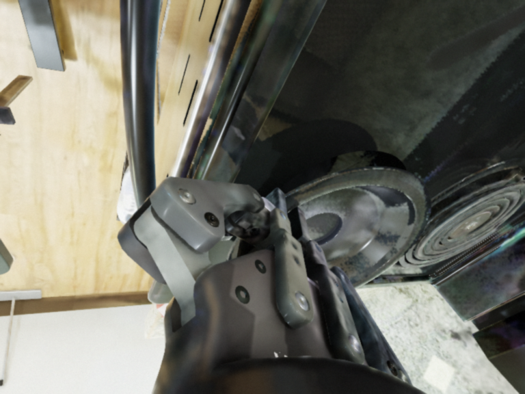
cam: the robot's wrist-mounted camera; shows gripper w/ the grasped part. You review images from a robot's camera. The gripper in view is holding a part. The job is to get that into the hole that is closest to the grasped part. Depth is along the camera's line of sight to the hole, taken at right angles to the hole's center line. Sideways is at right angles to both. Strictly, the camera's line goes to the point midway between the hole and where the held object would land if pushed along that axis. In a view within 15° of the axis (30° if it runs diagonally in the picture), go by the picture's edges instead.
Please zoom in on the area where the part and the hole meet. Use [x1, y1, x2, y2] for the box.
[140, 70, 460, 390]
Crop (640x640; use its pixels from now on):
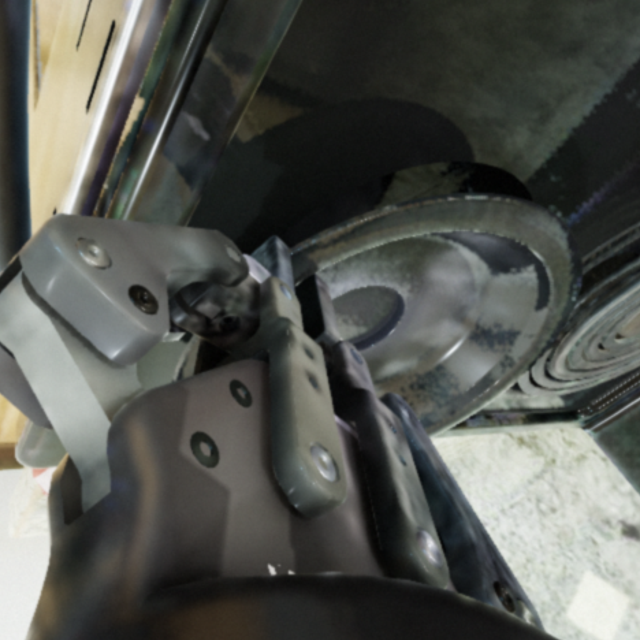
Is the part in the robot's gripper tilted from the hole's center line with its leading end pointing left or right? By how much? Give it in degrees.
right, 1°
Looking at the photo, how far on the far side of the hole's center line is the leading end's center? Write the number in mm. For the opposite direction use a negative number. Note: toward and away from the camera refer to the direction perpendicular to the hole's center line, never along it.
-12
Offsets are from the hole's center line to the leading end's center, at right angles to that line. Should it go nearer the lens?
No
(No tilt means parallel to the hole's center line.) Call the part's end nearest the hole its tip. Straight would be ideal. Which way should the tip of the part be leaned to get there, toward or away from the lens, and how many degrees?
Toward the lens, 5°
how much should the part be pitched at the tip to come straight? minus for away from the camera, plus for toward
+5°
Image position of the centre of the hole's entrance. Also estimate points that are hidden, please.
[379, 299]
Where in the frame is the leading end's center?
[352, 315]
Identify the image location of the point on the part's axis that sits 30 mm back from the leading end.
[377, 364]
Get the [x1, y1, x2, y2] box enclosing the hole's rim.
[220, 161, 533, 391]
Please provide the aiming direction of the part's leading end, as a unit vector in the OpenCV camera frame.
[-0.23, -0.65, 0.72]
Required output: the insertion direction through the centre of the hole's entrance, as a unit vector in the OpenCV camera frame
[-0.29, -0.70, 0.66]
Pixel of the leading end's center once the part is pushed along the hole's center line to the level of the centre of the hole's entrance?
[345, 304]
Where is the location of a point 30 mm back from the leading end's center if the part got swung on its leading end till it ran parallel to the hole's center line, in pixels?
[380, 366]
